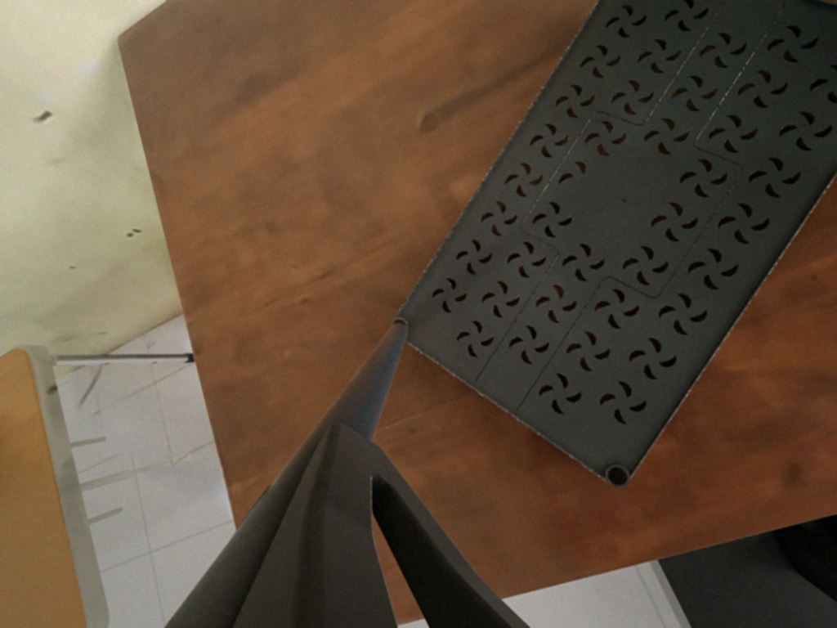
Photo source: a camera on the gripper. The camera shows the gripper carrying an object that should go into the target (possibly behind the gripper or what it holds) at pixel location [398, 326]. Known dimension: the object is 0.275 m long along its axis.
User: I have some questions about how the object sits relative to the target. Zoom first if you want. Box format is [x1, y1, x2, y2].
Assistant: [340, 270, 440, 370]
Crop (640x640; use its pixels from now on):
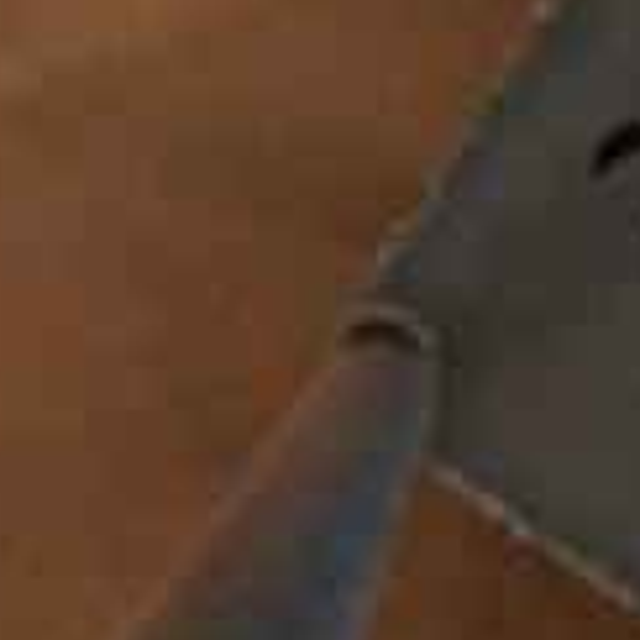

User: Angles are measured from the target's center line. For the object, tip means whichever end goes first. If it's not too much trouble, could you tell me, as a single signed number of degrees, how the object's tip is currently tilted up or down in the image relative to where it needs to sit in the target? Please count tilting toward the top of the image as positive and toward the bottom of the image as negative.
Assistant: +9°

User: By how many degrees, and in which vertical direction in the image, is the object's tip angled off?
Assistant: 9° up

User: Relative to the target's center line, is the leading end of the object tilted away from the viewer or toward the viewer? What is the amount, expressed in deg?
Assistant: Away, 17°

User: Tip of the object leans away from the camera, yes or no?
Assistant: Yes

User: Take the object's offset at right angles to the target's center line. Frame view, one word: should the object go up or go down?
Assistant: up

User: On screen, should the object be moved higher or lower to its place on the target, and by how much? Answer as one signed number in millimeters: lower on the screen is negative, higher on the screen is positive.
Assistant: +2.7 mm

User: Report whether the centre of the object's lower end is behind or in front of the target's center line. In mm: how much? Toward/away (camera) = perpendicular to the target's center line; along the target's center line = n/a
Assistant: In front, 4.7 mm

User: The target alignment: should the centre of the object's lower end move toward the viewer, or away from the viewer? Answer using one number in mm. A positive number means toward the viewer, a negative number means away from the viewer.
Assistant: -4.7
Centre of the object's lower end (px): [382, 386]
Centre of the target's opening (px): [375, 363]
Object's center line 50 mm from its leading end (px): [350, 447]
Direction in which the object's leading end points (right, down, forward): [0.02, -0.09, 1.00]
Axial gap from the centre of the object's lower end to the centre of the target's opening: 8.0 mm
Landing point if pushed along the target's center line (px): [400, 391]
